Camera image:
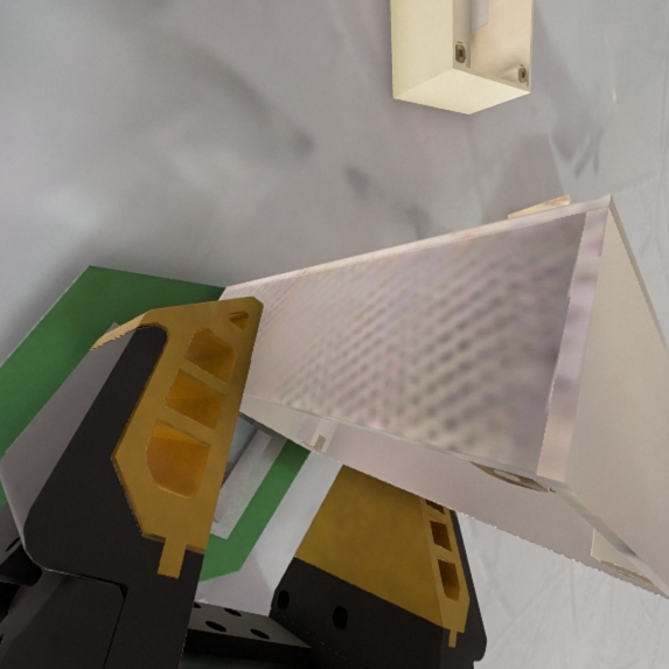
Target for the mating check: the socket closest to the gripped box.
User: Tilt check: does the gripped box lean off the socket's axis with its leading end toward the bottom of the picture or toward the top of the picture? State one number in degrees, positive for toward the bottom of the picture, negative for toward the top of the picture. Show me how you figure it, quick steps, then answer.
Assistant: Leading end at [270, 374]
50 mm back along its center line: [363, 395]
If it were straight, that would be at [356, 414]
The difference has a component of 17.4 px toward the top of the picture
At about 3.47 px/mm, that's 17.4 / 3.47 = 5.0 mm
Its rear end leans asin(5.0 / 50) = 6° that way, so its leading end points toward the bottom of the picture
Answer: +6
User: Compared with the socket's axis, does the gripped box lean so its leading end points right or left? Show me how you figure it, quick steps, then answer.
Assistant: Leading end at [270, 374]
50 mm back along its center line: [363, 395]
If it were straight, that would be at [356, 414]
The difference has a component of 6.8 px right
At about 2.81 px/mm, that's 6.8 / 2.81 = 2.4 mm
Its rear end leans asin(2.4 / 50) = 3° that way, so its leading end points left
Answer: left
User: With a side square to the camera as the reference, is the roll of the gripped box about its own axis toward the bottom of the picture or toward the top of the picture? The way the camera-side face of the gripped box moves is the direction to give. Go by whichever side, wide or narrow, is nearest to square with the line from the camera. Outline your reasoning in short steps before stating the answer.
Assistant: Across its leading end, its midline runs from [248, 416] to [291, 335]
Square to the camera, that would run from [259, 419] to [281, 330]
So it's rolled about 17° toward the top of the picture
Answer: up
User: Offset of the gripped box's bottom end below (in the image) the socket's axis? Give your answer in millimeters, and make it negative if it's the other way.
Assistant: -21.6
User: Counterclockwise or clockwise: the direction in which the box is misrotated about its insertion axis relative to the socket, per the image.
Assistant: counterclockwise
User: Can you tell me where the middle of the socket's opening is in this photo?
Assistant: [176, 443]
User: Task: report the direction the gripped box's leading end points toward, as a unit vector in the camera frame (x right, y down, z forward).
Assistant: [-0.57, -0.02, 0.82]
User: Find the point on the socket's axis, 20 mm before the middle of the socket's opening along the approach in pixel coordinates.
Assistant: [193, 467]
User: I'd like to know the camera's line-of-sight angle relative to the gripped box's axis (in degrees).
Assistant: 32°
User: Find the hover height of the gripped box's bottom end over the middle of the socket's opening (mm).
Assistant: 5.3 mm
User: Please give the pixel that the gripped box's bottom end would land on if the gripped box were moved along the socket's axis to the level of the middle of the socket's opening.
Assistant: [264, 371]
